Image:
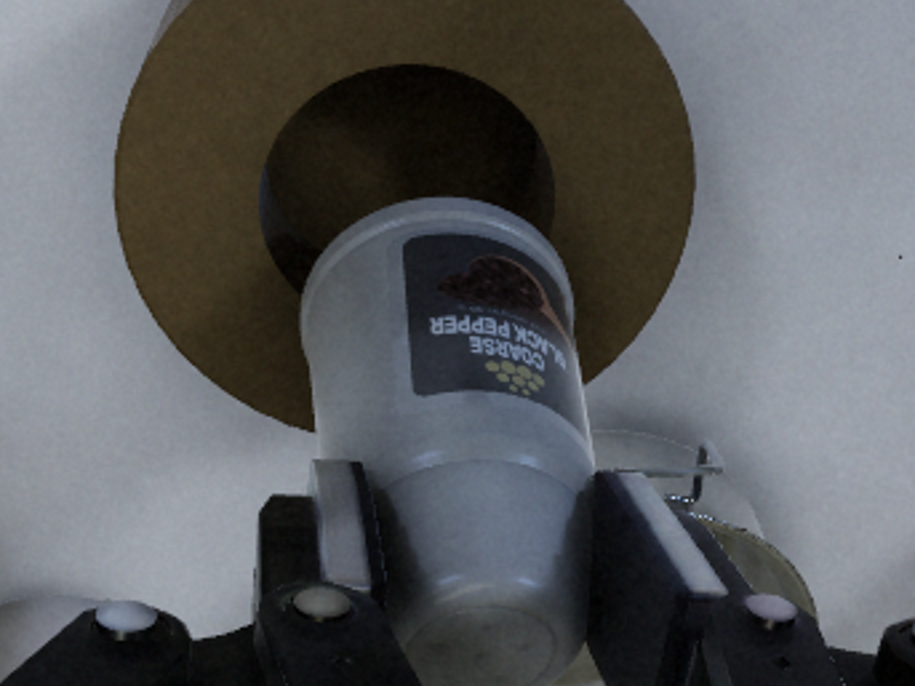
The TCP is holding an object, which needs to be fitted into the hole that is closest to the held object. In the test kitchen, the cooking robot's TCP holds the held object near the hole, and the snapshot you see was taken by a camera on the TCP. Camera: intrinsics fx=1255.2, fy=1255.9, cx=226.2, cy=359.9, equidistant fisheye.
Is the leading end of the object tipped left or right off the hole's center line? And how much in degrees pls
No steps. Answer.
0 deg
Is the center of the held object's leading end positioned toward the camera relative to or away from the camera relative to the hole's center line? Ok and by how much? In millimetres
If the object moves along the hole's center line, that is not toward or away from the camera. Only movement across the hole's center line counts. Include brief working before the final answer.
Leading end at (435, 308), hole at (407, 206)
Gap along the axis ≈ 5.2 mm
Pushed straight in, it lands at (433, 293)
Its miss has a component of 90.4 px away from the camera
Scale that way ≈ 5.36 px/mm
Offset = 90.4 / 5.36 = 16.9 mm
So: 16.9 mm away
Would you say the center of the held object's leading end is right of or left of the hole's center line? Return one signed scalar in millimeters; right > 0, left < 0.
2.3
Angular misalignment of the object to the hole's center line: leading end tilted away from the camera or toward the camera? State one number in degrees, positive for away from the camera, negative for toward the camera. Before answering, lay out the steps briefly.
Leading end at (435, 308)
50 mm back along its center line: (464, 529)
If it were straight, that would be at (460, 496)
The difference has a component of 35.1 px away from the camera
At about 5.77 px/mm, that's 35.1 / 5.77 = 6.1 mm
Its rear end leans asin(6.1 / 50) = 7° that way, so its leading end points toward the camera
So: -7
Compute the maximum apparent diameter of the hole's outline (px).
297
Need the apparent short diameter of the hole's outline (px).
269
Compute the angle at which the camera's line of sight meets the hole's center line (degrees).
25
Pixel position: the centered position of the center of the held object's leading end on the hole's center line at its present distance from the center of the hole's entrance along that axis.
(409, 219)
